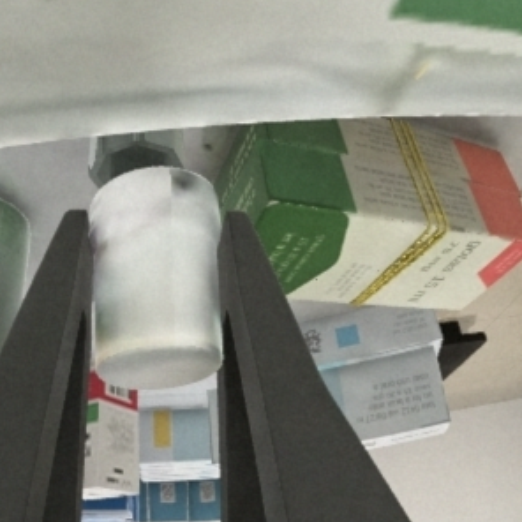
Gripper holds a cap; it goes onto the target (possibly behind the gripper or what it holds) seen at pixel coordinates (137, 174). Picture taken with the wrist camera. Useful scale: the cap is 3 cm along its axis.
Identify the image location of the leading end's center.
(152, 205)

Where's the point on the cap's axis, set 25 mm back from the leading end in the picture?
(157, 341)

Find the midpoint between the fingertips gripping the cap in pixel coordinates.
(155, 226)

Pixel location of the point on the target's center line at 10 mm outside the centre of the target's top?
(137, 219)

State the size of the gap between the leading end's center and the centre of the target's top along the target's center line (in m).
0.0071 m

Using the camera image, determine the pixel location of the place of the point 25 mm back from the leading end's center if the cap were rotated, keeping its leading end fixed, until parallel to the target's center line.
(156, 342)

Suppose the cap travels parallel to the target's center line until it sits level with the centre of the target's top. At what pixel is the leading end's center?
(152, 174)
